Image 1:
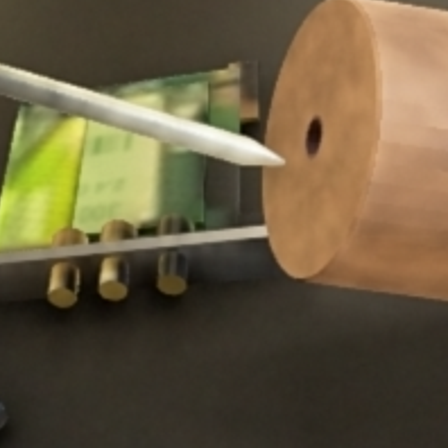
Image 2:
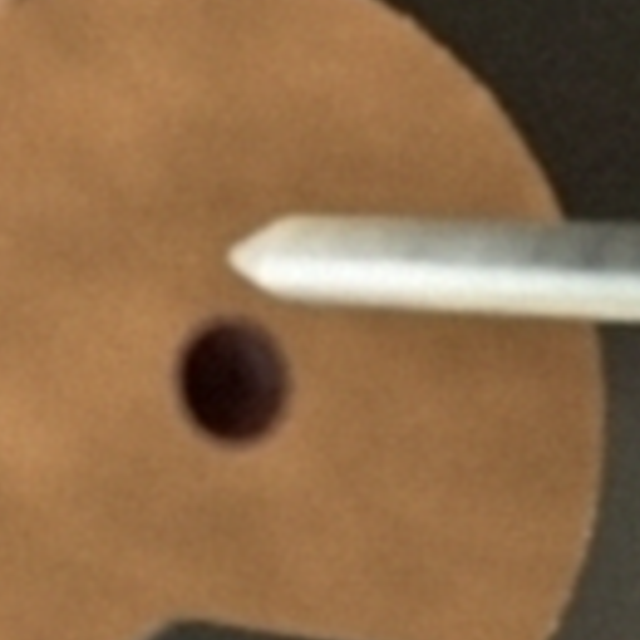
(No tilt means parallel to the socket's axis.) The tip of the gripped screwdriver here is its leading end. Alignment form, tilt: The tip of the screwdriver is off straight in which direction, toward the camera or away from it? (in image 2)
The tip is off straight by 3° away from the camera.
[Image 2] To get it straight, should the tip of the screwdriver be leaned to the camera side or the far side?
Lean it 3° to the camera side.
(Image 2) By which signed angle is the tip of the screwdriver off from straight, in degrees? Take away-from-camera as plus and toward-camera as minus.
+3°
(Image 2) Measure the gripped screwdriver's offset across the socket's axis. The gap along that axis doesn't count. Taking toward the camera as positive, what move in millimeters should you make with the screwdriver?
-1.4 mm
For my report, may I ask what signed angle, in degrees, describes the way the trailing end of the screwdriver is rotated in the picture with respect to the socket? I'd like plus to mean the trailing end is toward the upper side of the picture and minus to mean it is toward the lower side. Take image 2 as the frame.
-8°
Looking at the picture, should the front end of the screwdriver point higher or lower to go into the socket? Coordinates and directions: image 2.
lower
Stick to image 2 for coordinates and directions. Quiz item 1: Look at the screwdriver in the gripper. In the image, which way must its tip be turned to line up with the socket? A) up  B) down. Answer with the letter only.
B
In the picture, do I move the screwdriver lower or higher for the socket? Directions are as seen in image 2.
Move it lower in the picture.
